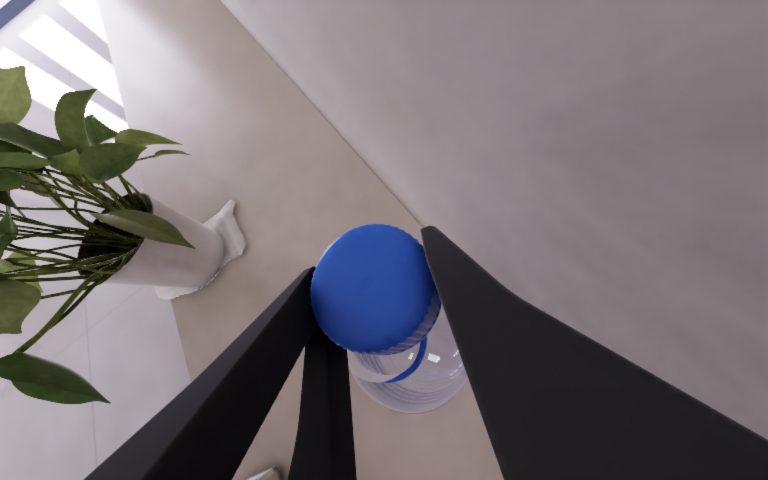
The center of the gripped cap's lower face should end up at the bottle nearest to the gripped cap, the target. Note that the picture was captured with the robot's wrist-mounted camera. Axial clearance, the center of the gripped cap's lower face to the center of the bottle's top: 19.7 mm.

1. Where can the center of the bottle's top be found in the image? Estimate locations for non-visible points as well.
(375, 337)
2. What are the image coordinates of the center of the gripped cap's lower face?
(384, 292)
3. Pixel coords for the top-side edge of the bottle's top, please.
(382, 297)
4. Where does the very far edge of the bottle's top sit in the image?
(339, 330)
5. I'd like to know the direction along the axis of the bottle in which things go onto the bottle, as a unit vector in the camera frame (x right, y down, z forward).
[0.27, 0.33, 0.90]
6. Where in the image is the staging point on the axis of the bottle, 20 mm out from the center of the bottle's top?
(351, 339)
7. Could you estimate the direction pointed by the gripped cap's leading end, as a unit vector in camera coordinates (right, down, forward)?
[0.30, 0.37, 0.88]
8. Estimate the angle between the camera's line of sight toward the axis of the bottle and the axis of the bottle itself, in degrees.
18
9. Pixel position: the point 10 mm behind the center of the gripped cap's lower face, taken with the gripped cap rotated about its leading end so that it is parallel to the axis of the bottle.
(372, 286)
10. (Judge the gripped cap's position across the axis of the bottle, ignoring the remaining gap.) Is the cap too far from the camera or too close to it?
Too close to the camera, by 6.4 mm.
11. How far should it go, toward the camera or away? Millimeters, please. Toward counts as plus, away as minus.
-6.4 mm
